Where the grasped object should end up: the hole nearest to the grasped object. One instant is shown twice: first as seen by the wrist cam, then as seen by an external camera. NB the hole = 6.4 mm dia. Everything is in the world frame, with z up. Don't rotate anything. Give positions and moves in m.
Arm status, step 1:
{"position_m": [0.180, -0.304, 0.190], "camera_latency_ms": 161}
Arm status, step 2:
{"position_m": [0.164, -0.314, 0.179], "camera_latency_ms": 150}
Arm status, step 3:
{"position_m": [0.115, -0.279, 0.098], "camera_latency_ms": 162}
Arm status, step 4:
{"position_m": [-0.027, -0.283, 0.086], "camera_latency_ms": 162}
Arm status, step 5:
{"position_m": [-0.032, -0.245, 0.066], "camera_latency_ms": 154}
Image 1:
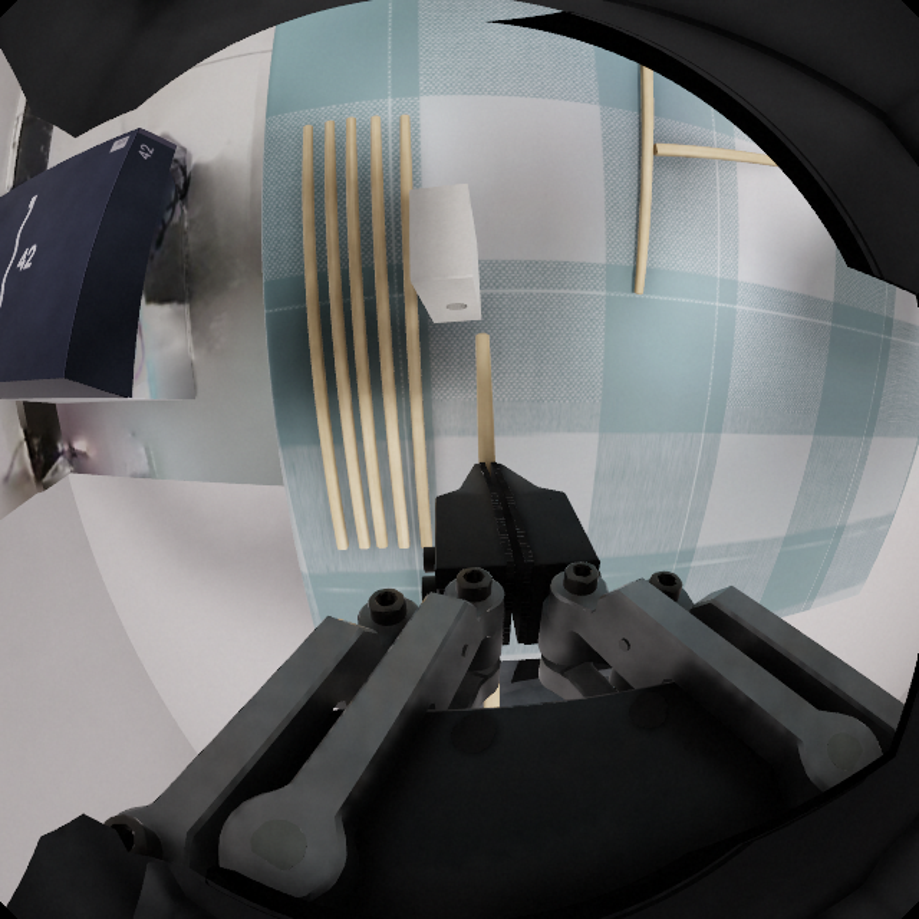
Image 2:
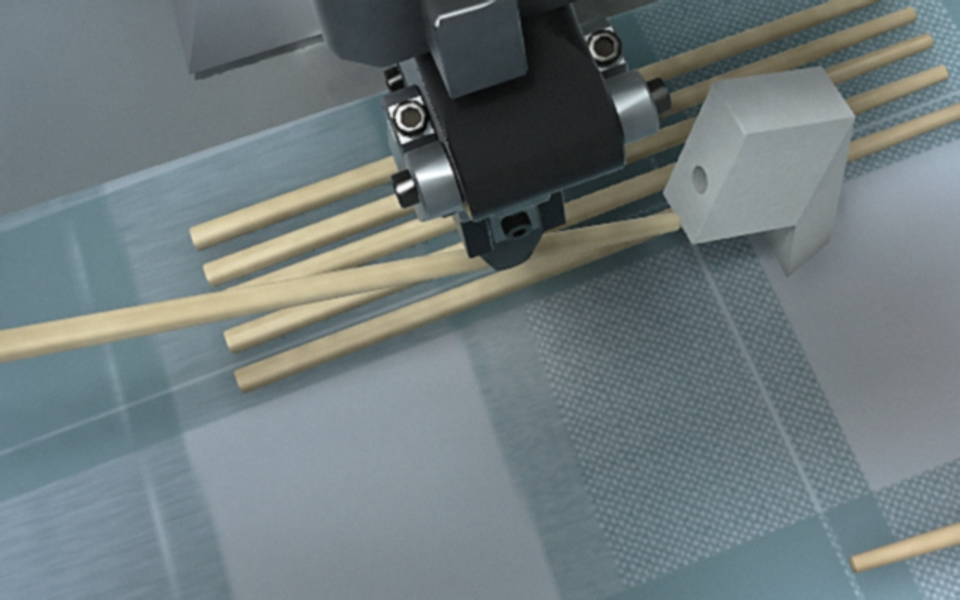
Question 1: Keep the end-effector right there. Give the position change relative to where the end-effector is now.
[0.000, 0.000, 0.000]
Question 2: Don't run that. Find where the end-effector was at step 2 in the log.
[0.164, -0.314, 0.179]
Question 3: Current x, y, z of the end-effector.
[-0.032, -0.245, 0.066]
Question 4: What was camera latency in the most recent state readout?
154 ms
